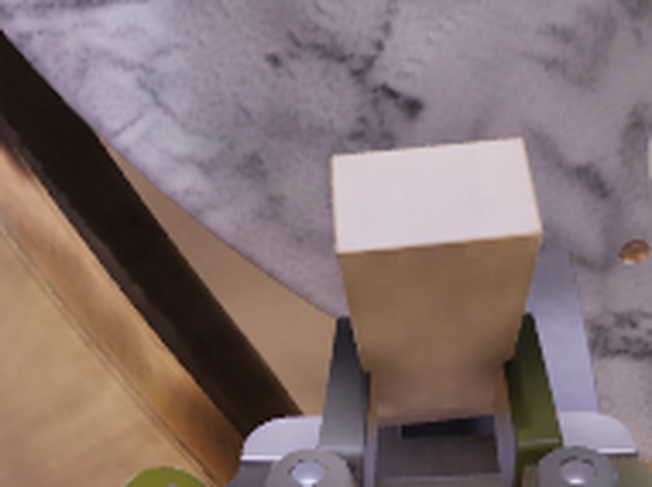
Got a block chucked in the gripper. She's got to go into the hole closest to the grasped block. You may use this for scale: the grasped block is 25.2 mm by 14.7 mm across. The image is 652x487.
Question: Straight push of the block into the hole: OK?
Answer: Not yet. Tilt the block's tail end 12.2° away from the viewer, pivoting on its leading end. Twist it 3.9° clockwise, as seen from its tail end. Shift the block 5.3 mm to the right and 1.9 mm toward the viewer. Then slide it straight in.

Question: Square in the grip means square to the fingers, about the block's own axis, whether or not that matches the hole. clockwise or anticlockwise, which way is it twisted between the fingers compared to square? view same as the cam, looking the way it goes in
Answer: anticlockwise

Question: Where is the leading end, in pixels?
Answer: [433, 388]

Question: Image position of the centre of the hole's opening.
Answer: [459, 403]

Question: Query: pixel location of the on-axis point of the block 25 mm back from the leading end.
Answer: [434, 344]

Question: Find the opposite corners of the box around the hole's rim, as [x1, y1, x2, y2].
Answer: [397, 368, 525, 438]

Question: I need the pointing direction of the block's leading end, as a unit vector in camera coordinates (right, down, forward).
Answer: [0.04, 0.57, 0.82]

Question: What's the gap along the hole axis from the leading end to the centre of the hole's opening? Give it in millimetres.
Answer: 3.2 mm

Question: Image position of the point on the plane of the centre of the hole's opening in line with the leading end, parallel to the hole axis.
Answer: [434, 395]

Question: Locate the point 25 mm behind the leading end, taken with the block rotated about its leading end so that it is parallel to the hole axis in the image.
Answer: [431, 318]

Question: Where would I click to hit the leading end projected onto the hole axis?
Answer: [459, 395]
